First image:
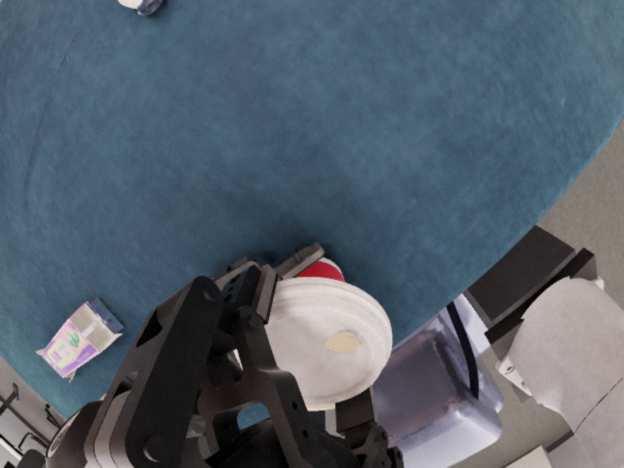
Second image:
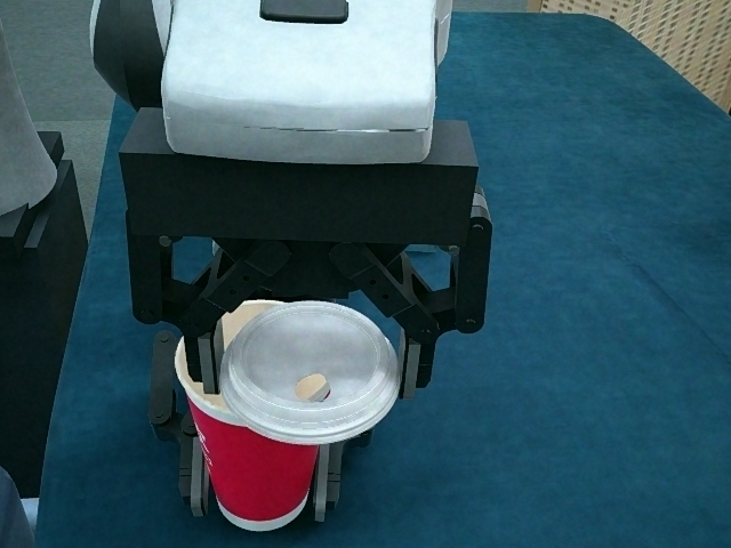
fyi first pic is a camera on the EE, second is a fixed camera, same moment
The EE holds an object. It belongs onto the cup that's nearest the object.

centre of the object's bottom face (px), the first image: (311, 344)
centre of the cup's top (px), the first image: (311, 375)
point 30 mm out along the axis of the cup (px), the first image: (309, 416)
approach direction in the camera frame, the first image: [0.03, -0.36, 0.93]
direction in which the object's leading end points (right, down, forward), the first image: [0.03, -0.38, 0.92]
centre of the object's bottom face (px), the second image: (310, 373)
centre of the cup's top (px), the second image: (259, 352)
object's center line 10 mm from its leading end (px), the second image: (310, 358)
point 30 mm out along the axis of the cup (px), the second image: (258, 304)
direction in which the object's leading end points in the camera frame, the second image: [-0.05, 0.79, 0.61]
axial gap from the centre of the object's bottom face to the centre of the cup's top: 5 mm
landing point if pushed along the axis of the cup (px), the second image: (310, 381)
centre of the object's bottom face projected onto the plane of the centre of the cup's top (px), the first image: (312, 338)
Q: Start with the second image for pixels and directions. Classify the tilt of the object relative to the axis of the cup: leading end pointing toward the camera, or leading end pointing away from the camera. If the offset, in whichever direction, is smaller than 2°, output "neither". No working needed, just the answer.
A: neither
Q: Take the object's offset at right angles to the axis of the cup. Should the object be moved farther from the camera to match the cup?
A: Yes
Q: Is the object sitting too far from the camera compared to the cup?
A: No
